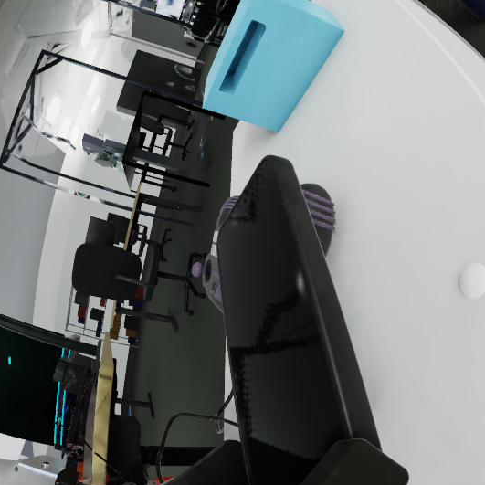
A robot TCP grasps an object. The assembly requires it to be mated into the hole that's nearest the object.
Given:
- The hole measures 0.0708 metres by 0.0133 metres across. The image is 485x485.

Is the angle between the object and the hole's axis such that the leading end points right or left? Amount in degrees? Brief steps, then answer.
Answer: Leading end at [247, 198]
50 mm back along its center line: [265, 297]
If it were straight, that would be at [250, 301]
The difference has a component of 14.7 px right
At about 2.64 px/mm, that's 14.7 / 2.64 = 5.6 mm
Its back end leans asin(5.6 / 50) = 6° that way, so its leading end points left
=> Left, 6 degrees

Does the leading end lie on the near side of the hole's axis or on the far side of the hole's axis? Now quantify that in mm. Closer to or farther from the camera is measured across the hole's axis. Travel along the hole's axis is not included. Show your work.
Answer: Leading end at [247, 198], hole at [241, 59]
Gap along the axis ≈ 136.2 mm
Pushed straight in, it lands at [241, 59]
Its miss has a component of 0.5 px to the near side
Scale that way ≈ 1.08 px/mm
Offset = 0.5 / 1.08 = 0.5 mm
=> Near side, 0.5 mm

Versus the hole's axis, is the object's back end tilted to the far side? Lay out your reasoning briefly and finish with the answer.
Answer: If it were straight, the object would be seen about 54° from end-on
It's seen about 51° from end-on
Its back end leans 54 - 51 = 3° to the near side, so its leading end points to the far side
=> No
